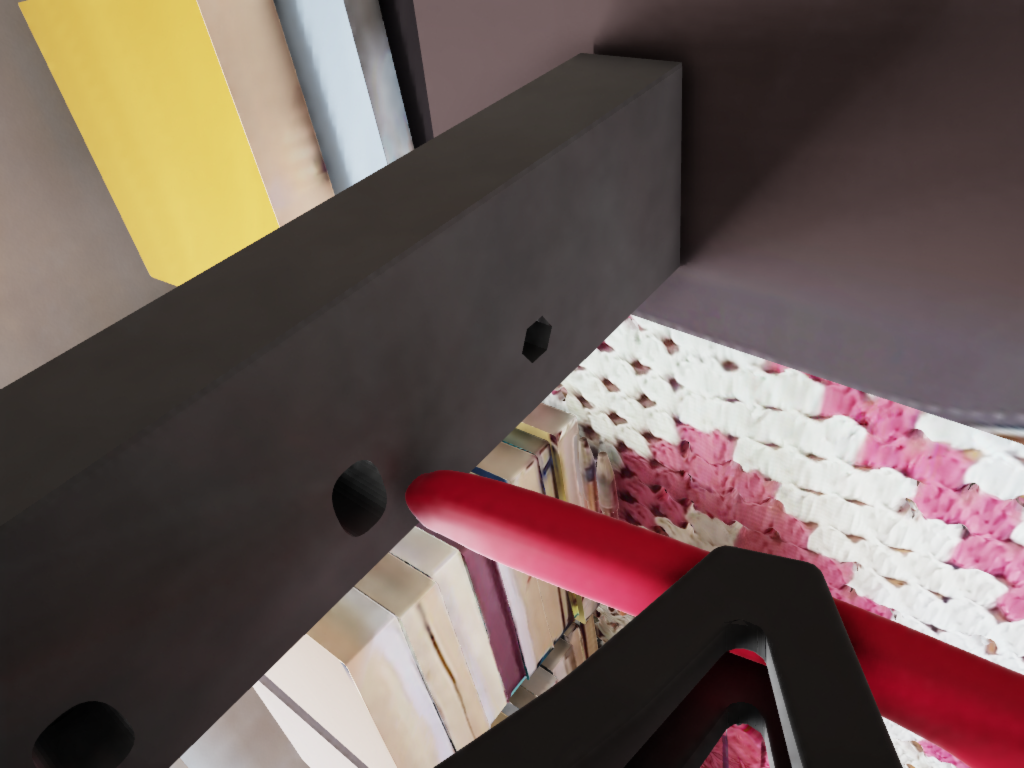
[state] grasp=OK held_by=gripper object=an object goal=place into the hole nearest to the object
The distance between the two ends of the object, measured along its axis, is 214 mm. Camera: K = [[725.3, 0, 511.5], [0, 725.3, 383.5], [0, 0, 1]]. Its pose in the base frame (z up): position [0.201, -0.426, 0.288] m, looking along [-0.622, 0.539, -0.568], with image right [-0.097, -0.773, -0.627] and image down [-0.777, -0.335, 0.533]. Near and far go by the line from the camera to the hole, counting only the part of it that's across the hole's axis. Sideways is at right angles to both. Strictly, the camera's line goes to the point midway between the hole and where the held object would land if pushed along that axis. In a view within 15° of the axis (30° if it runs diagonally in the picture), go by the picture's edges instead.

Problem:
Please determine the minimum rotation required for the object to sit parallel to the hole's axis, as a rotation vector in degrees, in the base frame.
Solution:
[-5, 0, -6]
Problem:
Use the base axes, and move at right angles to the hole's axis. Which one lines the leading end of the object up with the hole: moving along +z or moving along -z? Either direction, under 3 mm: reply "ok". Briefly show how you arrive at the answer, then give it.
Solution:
Move toward the bottom of the picture ≈ 6.6 mm, along [-0.47, -0.01, 0.88]
Move to the far side ≈ -7.5 mm, along [-0.88, -0.01, -0.47]
z: 6.6 × 0.88 + -7.5 × -0.47 = 9.3 mm
Answer: +z
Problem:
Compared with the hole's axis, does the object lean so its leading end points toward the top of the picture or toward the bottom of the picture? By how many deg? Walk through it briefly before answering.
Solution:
Leading end at (412, 489)
50 mm back along its center line: (638, 576)
If it were straight, that would be at (627, 614)
The difference has a component of 37.9 px toward the top of the picture
At about 6.24 px/mm, that's 37.9 / 6.24 = 6.1 mm
Its back end leans asin(6.1 / 50) = 7° that way, so its leading end points toward the bottom of the picture
Answer: 7° down
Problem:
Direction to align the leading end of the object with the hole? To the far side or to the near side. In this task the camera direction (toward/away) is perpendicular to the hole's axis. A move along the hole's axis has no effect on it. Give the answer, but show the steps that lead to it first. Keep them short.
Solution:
Leading end at (412, 489), hole at (360, 498)
Gap along the axis ≈ 4.0 mm
Pushed straight in, it lands at (399, 482)
Its miss has a component of 23.7 px to the far side
Scale that way ≈ 3.15 px/mm
Offset = 23.7 / 3.15 = 7.5 mm
Answer: near side
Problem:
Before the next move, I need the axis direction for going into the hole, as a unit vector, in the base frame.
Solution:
[-0.01, 1.00, 0.00]
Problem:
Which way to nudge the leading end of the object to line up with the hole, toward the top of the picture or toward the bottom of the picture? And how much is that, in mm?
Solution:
6.6 mm down
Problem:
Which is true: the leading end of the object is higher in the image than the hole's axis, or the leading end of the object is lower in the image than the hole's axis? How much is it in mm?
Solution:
6.6 mm higher
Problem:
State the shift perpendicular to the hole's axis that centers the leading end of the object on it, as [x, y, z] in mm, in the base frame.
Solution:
[3.5, 0.0, 9.4]
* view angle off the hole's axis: 51°
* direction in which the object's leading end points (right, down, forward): [-0.81, -0.20, 0.55]
